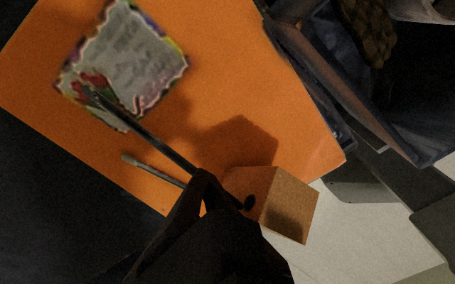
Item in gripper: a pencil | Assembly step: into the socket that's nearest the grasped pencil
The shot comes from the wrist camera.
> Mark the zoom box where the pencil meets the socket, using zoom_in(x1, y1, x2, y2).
zoom_in(210, 150, 310, 250)
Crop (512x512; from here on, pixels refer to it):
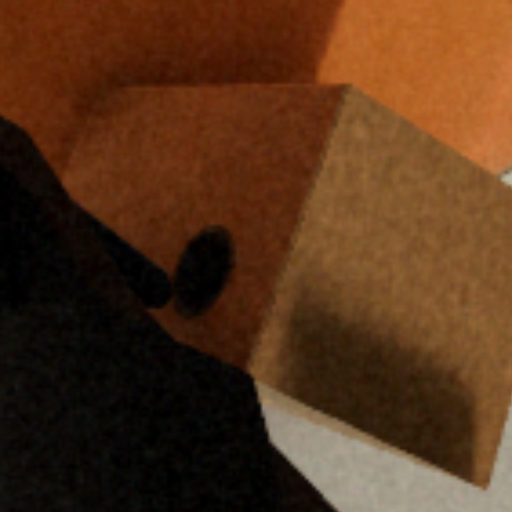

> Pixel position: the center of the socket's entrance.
(202, 270)

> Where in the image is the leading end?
(165, 298)

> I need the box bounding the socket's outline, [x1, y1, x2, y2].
[174, 231, 230, 310]

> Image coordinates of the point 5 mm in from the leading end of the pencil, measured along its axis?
(139, 278)

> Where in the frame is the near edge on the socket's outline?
(224, 281)

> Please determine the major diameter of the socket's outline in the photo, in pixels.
86

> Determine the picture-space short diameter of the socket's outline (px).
48

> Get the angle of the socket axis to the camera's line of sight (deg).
56

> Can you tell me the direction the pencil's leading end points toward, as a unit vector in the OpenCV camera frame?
[0.77, 0.62, 0.15]

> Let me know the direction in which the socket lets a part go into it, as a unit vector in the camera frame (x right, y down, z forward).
[0.79, 0.49, 0.37]

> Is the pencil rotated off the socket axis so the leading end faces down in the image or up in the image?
Down

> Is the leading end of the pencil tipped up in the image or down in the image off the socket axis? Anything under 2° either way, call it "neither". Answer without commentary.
Down

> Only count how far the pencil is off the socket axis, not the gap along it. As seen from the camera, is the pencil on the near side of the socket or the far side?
far

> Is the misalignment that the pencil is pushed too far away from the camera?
Yes

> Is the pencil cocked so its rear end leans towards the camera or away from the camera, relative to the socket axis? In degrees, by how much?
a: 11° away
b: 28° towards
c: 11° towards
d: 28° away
a

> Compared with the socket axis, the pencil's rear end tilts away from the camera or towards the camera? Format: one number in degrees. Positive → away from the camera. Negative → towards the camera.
11
